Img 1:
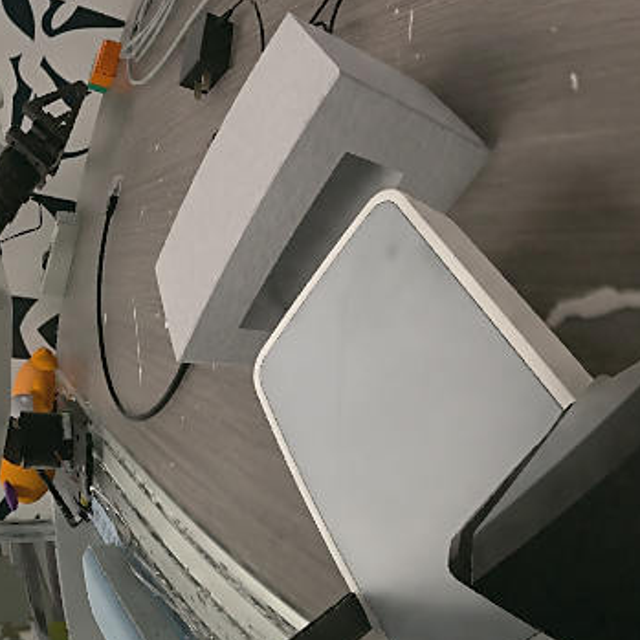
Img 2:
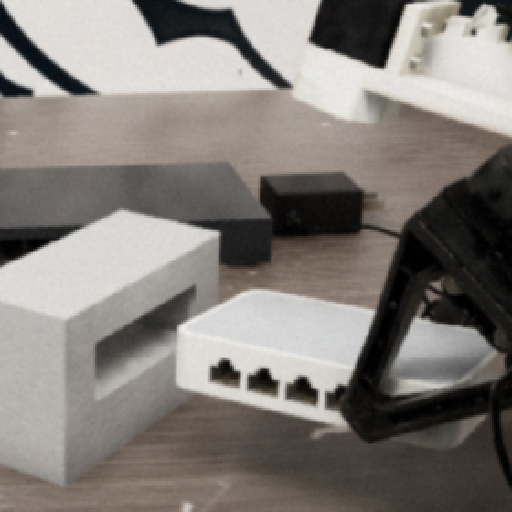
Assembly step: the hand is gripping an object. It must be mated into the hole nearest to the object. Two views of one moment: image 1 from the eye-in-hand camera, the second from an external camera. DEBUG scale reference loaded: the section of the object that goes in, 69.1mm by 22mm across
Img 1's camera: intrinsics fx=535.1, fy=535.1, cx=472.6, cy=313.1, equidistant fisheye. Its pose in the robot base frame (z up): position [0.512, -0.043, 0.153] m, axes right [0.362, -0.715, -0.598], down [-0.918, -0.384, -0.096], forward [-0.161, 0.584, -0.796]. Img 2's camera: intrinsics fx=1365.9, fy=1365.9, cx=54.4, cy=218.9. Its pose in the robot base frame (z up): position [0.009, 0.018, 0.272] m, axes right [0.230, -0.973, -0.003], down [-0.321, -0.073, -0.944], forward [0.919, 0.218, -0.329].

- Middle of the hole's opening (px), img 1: (315, 254)
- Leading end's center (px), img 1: (338, 289)
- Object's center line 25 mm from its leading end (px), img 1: (377, 354)
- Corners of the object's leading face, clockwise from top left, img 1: (378, 186), (431, 215), (309, 370), (252, 361)
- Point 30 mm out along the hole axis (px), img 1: (353, 322)
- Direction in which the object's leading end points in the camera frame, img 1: [-0.53, -0.67, 0.52]
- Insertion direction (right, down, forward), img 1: [-0.52, -0.71, 0.48]
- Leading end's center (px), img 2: (211, 334)
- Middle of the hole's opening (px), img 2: (147, 340)
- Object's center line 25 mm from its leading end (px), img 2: (273, 347)
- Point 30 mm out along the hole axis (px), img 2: (215, 360)
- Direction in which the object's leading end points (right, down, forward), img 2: [-0.84, -0.15, 0.53]
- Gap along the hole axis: 24.4 mm
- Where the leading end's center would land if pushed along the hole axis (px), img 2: (156, 319)
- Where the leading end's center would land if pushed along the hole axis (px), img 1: (308, 234)
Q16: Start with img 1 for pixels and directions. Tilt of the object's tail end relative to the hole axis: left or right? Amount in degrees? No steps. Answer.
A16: 1 degree right
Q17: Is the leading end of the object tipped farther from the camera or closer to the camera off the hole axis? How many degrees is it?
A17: 3 degrees farther
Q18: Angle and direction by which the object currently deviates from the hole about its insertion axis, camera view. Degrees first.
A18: 6° clockwise
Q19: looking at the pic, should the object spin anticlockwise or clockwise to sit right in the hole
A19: anticlockwise
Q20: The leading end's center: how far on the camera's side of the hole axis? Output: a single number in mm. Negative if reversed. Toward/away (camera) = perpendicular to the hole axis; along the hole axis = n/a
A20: 9.3
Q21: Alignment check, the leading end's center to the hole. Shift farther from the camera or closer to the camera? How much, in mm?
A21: 9.3 mm farther
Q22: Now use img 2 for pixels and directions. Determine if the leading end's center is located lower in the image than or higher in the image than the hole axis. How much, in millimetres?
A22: 9.0 mm higher
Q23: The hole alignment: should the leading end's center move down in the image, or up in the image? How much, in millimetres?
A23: 9.0 mm down
